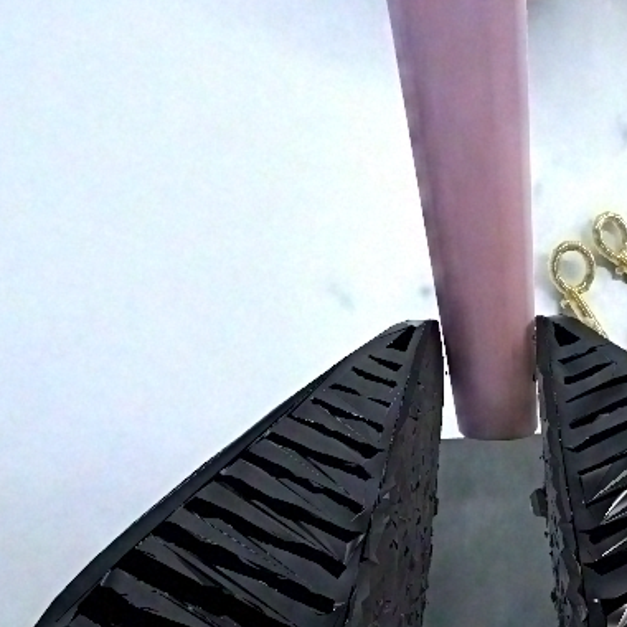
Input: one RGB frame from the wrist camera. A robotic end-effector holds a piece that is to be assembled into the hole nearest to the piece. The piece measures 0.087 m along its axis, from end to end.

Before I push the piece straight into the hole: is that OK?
No. Tilt the piece's rear end 5.3 deg left, pivoting on its leading end. Move the piece 8 mm right and 1 mm away from the camera. Then push it straight in.
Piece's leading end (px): [498, 430]
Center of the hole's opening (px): [564, 500]
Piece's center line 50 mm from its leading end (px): [470, 142]
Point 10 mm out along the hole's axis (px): [559, 472]
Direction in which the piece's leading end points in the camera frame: [0.08, 0.69, 0.72]
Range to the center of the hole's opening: 13.4 cm
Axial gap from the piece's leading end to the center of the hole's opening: 28 mm
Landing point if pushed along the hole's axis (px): [521, 515]
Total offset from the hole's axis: 8 mm
